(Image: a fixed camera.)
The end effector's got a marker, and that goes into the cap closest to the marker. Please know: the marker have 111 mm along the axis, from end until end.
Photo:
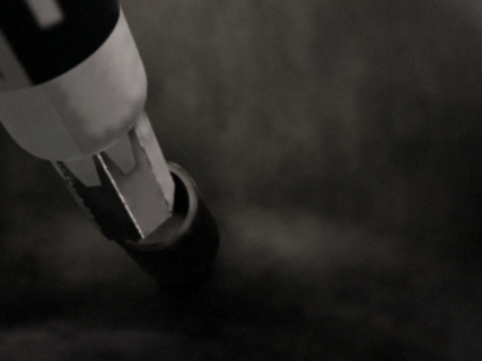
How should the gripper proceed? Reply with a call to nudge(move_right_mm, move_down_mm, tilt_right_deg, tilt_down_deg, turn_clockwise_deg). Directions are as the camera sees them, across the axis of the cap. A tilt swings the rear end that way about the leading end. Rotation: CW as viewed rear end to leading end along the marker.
nudge(0.3, -3.1, 2, 16, 0)
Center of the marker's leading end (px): (131, 202)
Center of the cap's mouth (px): (149, 204)
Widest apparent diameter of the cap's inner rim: 81 px
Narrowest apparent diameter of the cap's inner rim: 74 px
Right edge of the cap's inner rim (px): (189, 199)
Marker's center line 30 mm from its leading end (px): (42, 35)
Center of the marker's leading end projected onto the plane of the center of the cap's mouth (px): (148, 222)
